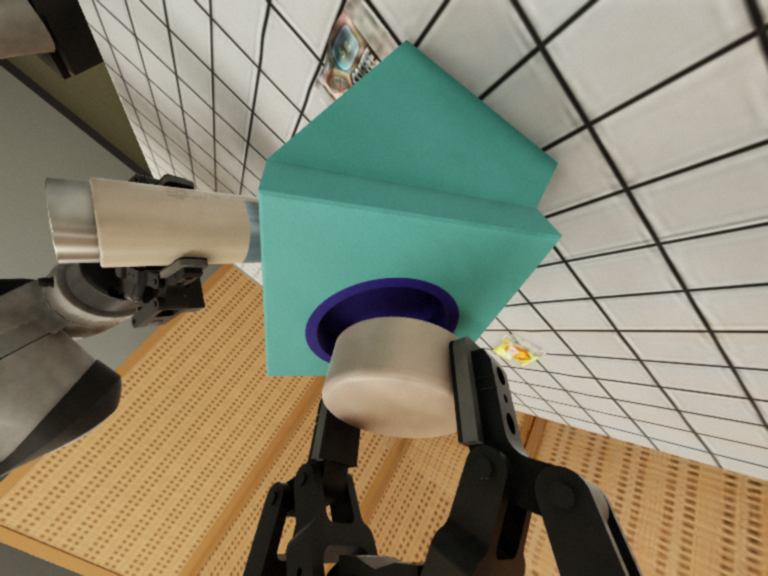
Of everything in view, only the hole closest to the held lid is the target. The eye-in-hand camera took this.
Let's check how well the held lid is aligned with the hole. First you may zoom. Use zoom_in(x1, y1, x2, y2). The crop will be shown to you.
zoom_in(210, 200, 520, 510)
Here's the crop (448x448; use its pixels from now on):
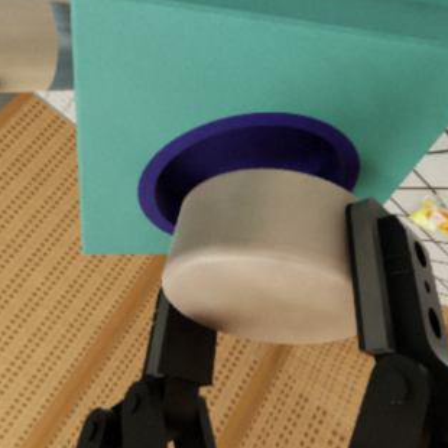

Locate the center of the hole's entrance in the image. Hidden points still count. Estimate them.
(251, 191)

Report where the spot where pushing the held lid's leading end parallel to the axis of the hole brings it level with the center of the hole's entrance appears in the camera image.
(267, 190)

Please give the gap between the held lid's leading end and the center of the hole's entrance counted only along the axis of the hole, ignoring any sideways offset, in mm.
15 mm

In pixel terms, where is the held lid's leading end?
(275, 228)

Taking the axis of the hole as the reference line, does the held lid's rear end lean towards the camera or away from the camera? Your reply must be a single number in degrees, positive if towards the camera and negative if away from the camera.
+3

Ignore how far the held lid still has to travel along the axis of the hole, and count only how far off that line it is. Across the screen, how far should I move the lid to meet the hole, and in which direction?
6 mm to the left

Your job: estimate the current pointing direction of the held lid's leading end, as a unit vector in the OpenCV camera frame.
[0.12, -0.71, 0.69]

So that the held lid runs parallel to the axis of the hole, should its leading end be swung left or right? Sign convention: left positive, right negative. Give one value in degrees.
+15

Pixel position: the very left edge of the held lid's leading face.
(183, 224)

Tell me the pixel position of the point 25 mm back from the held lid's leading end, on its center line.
(268, 303)

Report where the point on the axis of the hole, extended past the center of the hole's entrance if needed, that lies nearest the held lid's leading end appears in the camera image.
(258, 229)

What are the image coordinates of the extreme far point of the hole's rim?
(261, 236)
